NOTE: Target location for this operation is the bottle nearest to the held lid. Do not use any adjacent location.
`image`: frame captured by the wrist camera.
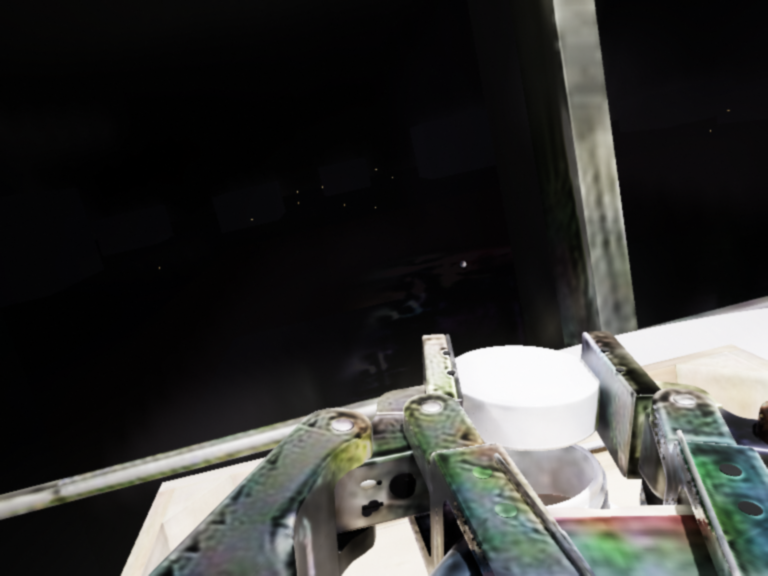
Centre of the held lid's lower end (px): (520, 412)
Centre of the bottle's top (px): (532, 470)
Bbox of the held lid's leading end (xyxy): [444, 381, 599, 451]
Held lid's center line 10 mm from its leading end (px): (520, 377)
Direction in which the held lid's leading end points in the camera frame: [0.04, 0.97, 0.26]
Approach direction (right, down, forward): [0.20, 0.95, 0.24]
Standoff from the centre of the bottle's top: 15.4 mm
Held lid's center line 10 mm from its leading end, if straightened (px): (514, 378)
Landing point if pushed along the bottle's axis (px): (528, 463)
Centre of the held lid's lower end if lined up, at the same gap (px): (523, 418)

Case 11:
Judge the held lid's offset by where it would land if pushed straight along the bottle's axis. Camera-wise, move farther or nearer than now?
Nearer

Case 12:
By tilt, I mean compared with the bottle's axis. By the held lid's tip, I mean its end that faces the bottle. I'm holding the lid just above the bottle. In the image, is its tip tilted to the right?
No

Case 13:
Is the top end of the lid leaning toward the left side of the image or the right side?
Right side
